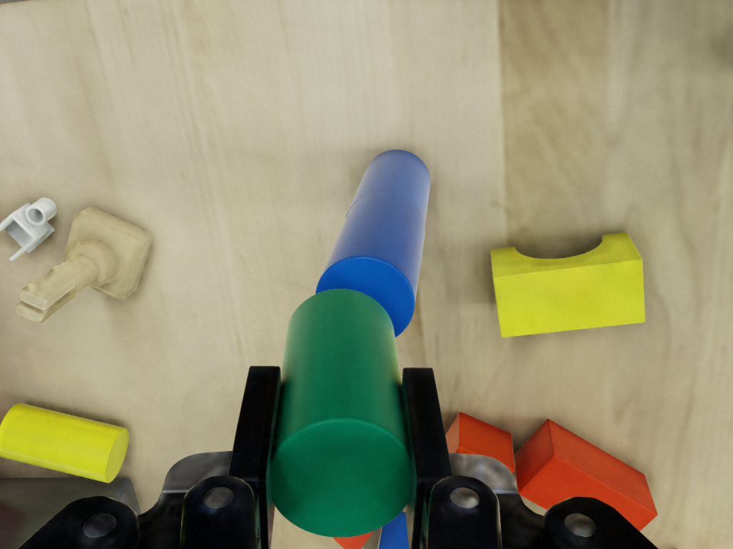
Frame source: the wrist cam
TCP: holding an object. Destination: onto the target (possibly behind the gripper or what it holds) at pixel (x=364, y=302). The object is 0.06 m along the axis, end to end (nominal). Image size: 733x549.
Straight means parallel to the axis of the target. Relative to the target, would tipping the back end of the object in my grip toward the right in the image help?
No

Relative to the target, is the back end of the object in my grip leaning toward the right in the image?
Yes

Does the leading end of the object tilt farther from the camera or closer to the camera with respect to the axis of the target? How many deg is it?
4 deg farther

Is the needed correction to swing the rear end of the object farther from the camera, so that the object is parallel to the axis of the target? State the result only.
yes

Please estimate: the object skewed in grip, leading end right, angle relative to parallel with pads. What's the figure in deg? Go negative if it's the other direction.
0

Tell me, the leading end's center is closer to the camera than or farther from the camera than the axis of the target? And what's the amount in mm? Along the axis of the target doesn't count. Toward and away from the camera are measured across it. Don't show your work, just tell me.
3 mm farther
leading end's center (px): [340, 336]
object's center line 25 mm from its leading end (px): [340, 386]
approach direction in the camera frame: [0.12, -0.42, 0.90]
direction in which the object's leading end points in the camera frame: [-0.04, -0.40, 0.92]
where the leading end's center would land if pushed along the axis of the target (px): [349, 308]
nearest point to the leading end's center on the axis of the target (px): [356, 331]
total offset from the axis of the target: 5 mm
